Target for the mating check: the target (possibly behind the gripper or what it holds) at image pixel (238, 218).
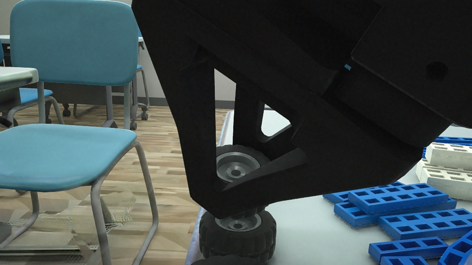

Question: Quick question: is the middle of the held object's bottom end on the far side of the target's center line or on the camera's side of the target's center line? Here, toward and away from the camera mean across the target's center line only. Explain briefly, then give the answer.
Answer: Bottom at (233, 193), target at (238, 218)
Gap along the axis ≈ 8.5 mm
Pushed straight on, it lands at (232, 212)
Its miss has a component of 5.6 px away from the camera
Scale that way ≈ 1.24 px/mm
Offset = 5.6 / 1.24 = 4.5 mm
So: far side
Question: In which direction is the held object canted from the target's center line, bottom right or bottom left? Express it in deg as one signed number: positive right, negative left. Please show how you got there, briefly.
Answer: Bottom at (233, 193)
10 mm back along its center line: (235, 174)
If it were straight, that would be at (234, 169)
The difference has a component of 1.4 px right
At about 2.59 px/mm, that's 1.4 / 2.59 = 0.5 mm
Its upper end leans asin(0.5 / 10) = 3° that way, so its bottom points left
So: -3
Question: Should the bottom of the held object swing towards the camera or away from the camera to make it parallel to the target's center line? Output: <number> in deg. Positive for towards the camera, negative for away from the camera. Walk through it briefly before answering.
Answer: If it were straight, the held object would be seen about 65° from end-on
It's seen about 46° from end-on
Its upper end leans 65 - 46 = 19° towards the camera, so its bottom points away from the camera
So: +19
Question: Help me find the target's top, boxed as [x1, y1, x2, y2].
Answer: [201, 201, 275, 238]
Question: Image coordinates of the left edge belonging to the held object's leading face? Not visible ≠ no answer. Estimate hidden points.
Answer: (196, 190)
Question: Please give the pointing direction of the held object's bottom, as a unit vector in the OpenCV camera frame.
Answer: [-0.08, 0.82, 0.56]
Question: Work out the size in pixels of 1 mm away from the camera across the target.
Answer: 1.3
